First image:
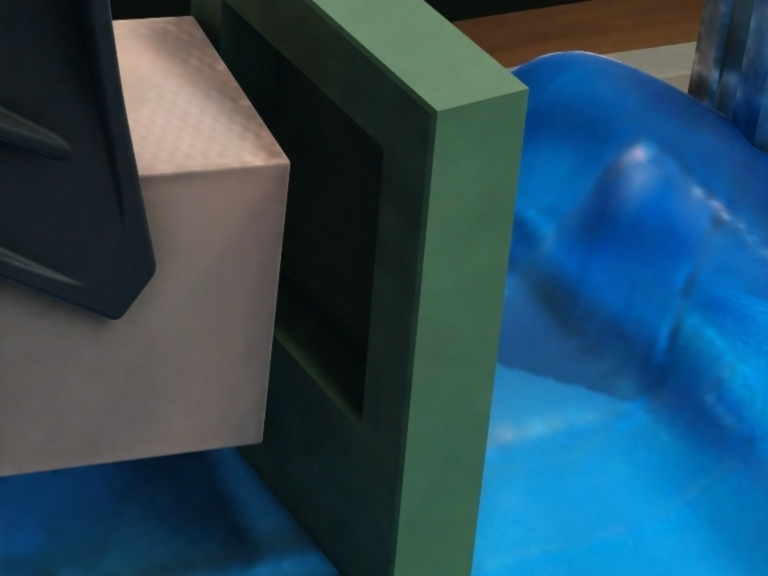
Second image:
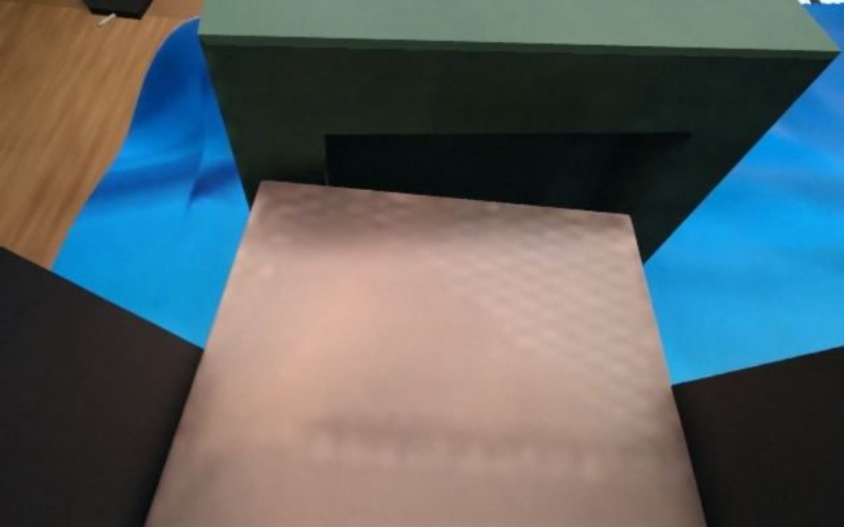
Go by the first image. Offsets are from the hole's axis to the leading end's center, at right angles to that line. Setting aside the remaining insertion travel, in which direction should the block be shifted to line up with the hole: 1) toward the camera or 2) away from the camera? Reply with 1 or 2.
1
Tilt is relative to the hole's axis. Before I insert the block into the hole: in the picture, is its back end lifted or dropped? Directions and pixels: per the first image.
Lifted
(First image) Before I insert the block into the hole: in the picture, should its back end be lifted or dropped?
Dropped
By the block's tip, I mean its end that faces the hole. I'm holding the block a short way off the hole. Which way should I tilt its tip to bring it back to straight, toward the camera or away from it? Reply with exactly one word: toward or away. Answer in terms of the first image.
away
